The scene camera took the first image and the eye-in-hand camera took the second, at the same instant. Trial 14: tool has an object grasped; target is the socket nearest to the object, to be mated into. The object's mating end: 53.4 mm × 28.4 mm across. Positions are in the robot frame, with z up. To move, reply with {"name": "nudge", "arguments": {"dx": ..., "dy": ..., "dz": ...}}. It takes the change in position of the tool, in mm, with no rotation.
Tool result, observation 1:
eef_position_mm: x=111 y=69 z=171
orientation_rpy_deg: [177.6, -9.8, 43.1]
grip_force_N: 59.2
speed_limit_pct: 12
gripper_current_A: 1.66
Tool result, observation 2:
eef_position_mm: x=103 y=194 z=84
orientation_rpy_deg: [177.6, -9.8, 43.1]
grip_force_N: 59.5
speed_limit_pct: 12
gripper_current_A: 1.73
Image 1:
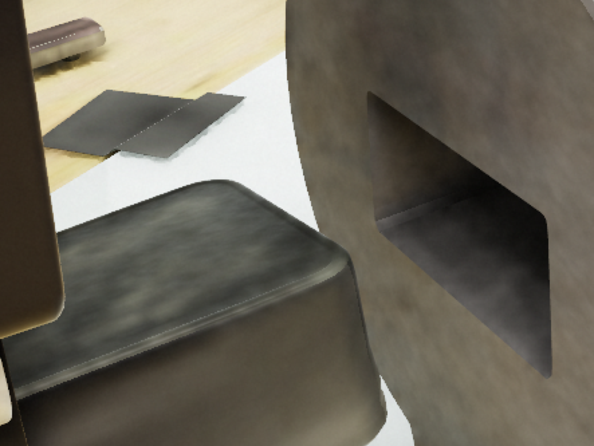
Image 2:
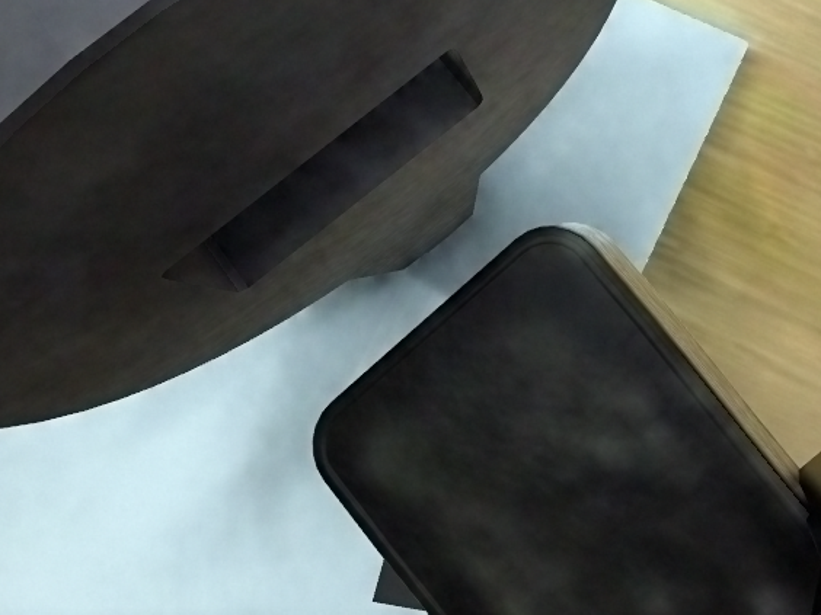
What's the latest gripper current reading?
1.73 A
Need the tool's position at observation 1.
x=111 y=69 z=171
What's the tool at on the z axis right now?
84 mm
